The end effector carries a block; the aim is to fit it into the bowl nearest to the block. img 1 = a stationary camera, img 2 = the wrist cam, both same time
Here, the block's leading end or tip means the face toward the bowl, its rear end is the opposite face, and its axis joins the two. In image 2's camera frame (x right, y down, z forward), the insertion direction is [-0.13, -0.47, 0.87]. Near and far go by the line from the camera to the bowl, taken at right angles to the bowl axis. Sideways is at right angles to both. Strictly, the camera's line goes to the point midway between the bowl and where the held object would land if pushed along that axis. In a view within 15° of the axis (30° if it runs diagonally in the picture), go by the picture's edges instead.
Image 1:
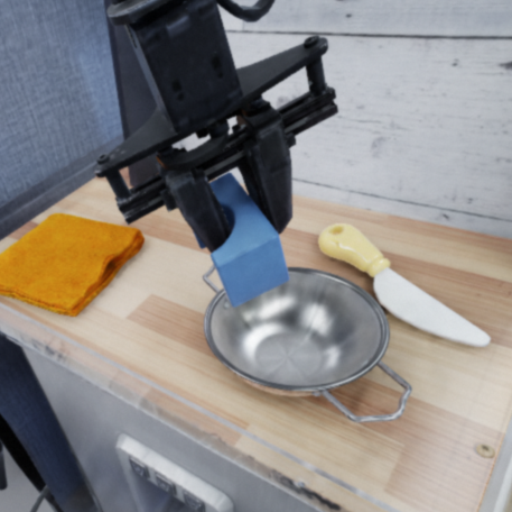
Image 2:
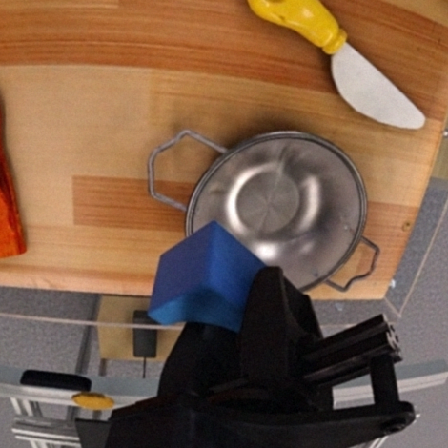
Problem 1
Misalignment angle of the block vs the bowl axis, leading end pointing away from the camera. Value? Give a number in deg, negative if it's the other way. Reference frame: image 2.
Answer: -9
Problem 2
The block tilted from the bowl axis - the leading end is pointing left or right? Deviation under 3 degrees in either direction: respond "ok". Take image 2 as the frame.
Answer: Right
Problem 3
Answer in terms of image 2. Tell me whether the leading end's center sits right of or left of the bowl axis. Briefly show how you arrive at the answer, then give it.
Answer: Leading end at (235, 277), bowl at (282, 226)
Gap along the axis ≈ 36.5 mm
Pushed straight in, it lands at (224, 235)
Its miss has a component of 57.1 px left
Scale that way ≈ 1.99 px/mm
Offset = 57.1 / 1.99 = 28.7 mm
Answer: Left
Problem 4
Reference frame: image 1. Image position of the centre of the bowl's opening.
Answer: (292, 321)
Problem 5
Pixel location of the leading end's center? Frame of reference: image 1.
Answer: (239, 259)
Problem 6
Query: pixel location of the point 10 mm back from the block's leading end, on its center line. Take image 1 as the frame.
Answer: (234, 245)
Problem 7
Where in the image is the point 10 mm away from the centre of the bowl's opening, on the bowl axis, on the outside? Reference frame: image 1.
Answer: (294, 307)
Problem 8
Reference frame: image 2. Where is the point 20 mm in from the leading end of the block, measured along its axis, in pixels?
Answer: (234, 317)
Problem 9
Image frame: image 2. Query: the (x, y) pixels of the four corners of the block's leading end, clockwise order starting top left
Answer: (158, 254), (214, 217), (305, 297), (251, 322)
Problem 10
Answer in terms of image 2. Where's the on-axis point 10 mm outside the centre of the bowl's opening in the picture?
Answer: (287, 235)
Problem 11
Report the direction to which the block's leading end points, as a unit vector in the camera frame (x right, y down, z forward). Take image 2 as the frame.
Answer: [0.05, -0.67, 0.74]
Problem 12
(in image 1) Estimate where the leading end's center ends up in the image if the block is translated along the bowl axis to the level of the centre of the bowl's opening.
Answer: (239, 312)
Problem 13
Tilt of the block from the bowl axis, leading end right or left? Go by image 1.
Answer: Right
